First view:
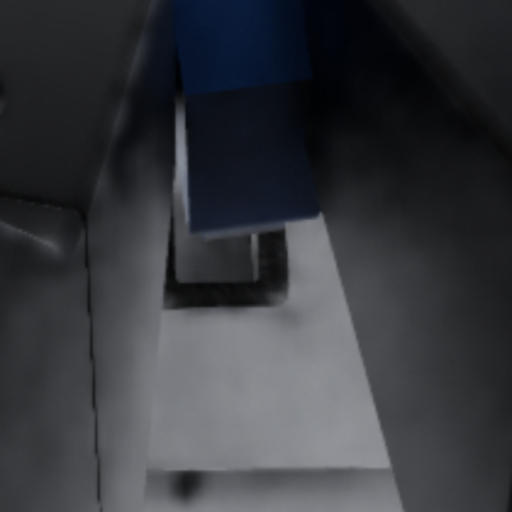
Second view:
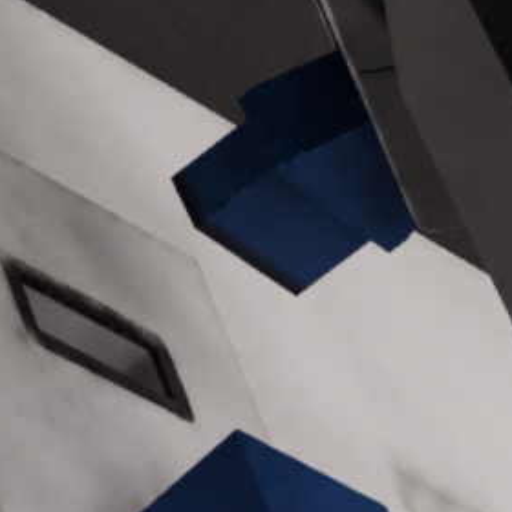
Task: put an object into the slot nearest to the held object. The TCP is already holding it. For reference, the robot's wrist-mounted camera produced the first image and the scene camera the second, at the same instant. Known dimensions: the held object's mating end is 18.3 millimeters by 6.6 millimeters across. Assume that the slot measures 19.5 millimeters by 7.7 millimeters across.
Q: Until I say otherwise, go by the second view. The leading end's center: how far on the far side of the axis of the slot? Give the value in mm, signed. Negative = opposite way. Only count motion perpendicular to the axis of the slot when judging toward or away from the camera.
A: 1.4
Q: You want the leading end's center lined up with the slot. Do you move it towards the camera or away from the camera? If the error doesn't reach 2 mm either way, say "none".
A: none
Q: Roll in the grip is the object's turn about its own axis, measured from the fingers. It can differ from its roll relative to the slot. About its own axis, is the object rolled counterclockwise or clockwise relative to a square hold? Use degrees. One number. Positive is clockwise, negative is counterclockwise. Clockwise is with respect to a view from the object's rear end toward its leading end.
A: -6
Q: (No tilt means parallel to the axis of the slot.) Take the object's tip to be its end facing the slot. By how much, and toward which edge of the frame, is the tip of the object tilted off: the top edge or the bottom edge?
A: 5° toward the top edge
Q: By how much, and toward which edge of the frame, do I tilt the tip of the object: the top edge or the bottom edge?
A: 5° toward the bottom edge
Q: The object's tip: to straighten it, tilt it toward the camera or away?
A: Away, by 5°.
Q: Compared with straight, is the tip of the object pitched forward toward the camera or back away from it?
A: The tip is pitched forward toward the camera.
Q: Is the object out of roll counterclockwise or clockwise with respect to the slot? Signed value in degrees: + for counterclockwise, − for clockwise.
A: 7
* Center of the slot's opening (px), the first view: x=214, y=172
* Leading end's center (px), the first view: x=225, y=122
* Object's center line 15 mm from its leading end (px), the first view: x=233, y=67
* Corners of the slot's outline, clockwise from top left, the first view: x=169, y=67, x=251, y=65, x=260, y=282, x=174, y=283
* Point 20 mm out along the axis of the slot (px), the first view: x=226, y=143
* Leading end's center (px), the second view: x=234, y=237
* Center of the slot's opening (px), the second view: x=97, y=338
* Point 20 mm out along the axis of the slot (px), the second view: x=242, y=207
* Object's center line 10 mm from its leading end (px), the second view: x=315, y=176
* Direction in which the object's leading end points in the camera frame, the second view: [-0.76, 0.59, 0.29]
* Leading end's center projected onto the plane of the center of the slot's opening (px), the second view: x=113, y=347
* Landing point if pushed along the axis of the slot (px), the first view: x=215, y=148
